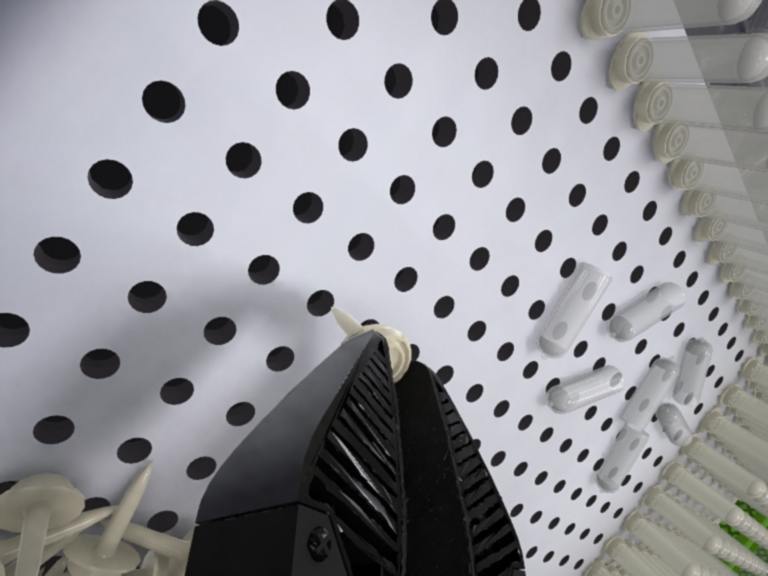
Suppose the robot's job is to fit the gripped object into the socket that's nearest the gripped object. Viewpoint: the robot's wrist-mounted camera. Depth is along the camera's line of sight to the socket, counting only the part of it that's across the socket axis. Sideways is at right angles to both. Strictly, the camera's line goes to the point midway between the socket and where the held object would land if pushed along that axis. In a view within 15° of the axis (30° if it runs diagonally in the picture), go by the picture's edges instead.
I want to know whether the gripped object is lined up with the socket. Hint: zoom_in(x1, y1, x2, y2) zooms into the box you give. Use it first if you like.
zoom_in(280, 250, 380, 350)
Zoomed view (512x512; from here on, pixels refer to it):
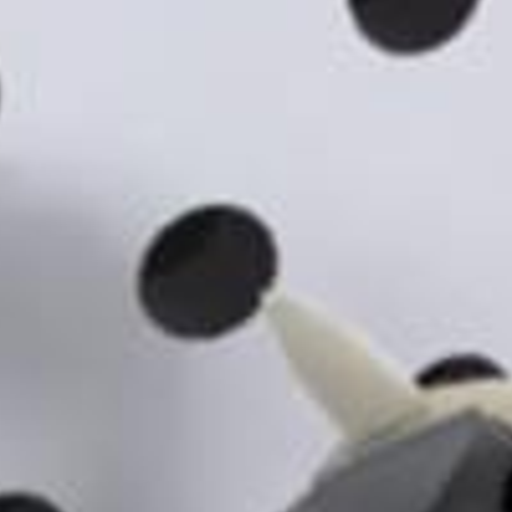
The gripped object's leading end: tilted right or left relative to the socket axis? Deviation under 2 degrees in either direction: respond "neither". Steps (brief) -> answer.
Leading end at (259, 289)
20 mm back along its center line: (390, 426)
If it were straight, that would be at (385, 428)
The difference has a component of 5.0 px right
At about 17.18 px/mm, that's 5.0 / 17.18 = 0.3 mm
Its tail end leans asin(0.3 / 20) = 1° that way, so its leading end points left
Answer: neither
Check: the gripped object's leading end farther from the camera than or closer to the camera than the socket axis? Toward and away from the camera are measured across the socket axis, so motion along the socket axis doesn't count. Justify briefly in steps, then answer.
Leading end at (259, 289), socket at (208, 273)
Gap along the axis ≈ 9.2 mm
Pushed straight in, it lands at (209, 234)
Its miss has a component of 27.8 px closer to the camera
Scale that way ≈ 12.45 px/mm
Offset = 27.8 / 12.45 = 2.2 mm
Answer: Closer
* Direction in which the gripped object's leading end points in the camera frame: [-0.47, -0.37, 0.80]
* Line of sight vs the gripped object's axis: 34 degrees
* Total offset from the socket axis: 2.9 mm
